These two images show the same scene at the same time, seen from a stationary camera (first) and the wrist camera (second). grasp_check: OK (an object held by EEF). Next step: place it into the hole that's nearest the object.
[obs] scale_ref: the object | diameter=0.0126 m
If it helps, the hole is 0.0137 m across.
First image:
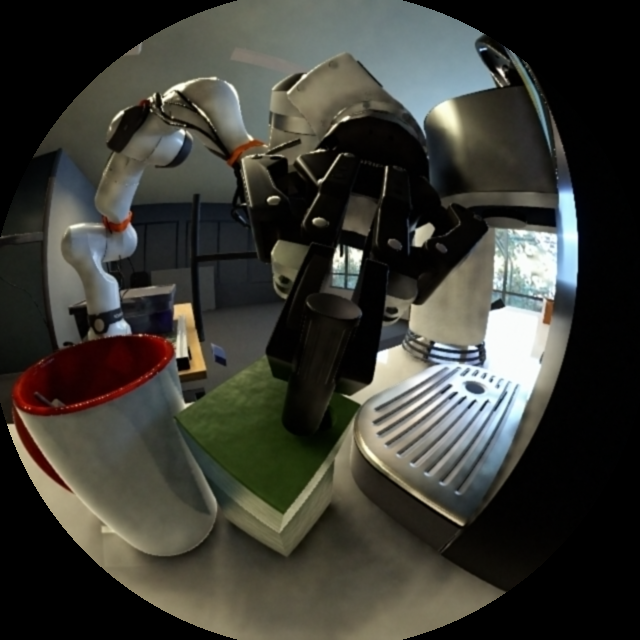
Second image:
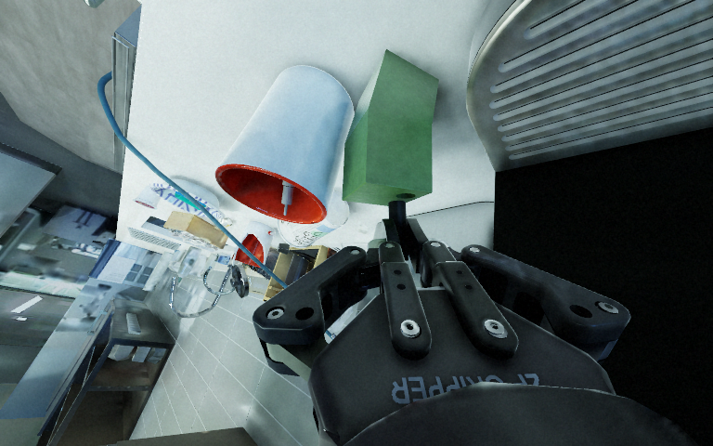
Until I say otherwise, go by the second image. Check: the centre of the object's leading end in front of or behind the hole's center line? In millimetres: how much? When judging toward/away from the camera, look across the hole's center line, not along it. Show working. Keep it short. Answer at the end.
The second image: leading end at (396, 202), hole at (405, 196)
The first image: leading end at (300, 420), hole at (317, 415)
Let g be the gap along the axis, d the offset away from the second image's camera, and s the offset to the right in the second image
s ≈ -6.1 mm
In the second image it looks 4.6 mm out along the axis: 0.96 g + 0.26 d = 4.6
In the first image it looks -3.2 mm out along the axis: 0.62 g - 0.77 d + 0.16 s = -3.2
Solving: g = 3.3 mm, d = 5.5 mm
=> 5.5 mm behind
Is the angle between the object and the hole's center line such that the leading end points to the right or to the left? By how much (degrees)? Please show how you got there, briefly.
Leading end at (396, 202)
20 mm back along its center line: (398, 229)
If it were straight, that would be at (396, 229)
The difference has a component of 1.6 px to the right
At about 1.42 px/mm, that's 1.6 / 1.42 = 1.1 mm
Its tail end leans asin(1.1 / 20) = 3° that way, so its leading end points to the left
=> 3° left
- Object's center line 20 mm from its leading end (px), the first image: (313, 378)
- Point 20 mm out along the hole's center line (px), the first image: (328, 375)
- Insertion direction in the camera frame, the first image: [-0.17, 0.86, 0.48]
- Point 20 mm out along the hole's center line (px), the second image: (405, 224)
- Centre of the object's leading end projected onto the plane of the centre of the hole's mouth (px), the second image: (396, 198)
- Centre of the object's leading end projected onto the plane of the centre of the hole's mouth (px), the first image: (299, 425)
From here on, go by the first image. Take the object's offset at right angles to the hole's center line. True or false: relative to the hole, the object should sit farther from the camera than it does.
True
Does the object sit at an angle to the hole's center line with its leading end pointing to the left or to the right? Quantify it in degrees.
3° left
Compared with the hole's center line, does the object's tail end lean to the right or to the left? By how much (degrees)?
3° right
